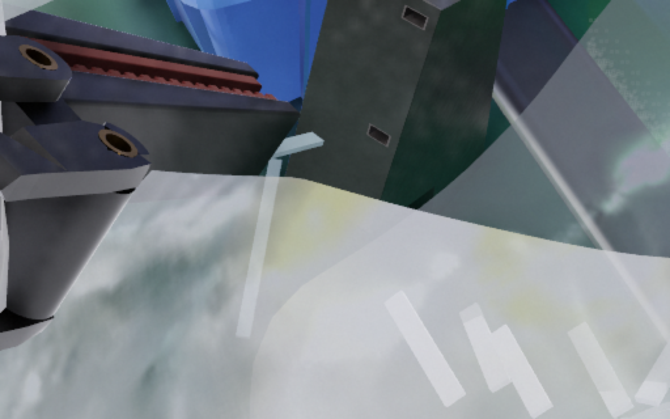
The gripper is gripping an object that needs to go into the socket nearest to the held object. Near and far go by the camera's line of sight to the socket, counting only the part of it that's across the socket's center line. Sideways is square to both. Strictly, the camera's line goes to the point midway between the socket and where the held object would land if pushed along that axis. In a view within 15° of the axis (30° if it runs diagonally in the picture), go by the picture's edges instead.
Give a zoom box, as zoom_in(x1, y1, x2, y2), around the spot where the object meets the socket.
zoom_in(250, 50, 400, 200)
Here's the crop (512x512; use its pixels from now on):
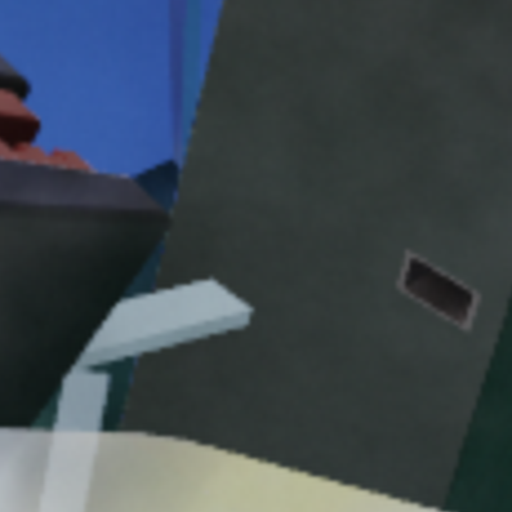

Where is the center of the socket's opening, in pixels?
(438, 291)

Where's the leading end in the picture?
(228, 302)

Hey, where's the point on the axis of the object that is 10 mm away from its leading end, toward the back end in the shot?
(142, 323)

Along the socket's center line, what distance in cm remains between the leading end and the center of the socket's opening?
2.09 cm

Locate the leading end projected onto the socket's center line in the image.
(281, 388)

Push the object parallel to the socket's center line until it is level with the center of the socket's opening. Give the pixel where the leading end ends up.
(388, 209)

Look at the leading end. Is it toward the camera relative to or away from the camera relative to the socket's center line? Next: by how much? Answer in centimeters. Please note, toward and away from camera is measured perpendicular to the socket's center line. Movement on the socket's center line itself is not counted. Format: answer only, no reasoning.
Away, 0.01 cm

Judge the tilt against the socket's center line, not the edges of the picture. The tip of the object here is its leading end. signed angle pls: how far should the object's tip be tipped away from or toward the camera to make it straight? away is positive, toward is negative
-6°

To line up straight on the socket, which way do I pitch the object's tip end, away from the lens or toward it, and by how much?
Toward the lens, 6°

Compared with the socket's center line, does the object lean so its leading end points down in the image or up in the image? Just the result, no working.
Down

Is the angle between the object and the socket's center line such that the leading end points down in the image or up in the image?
Down
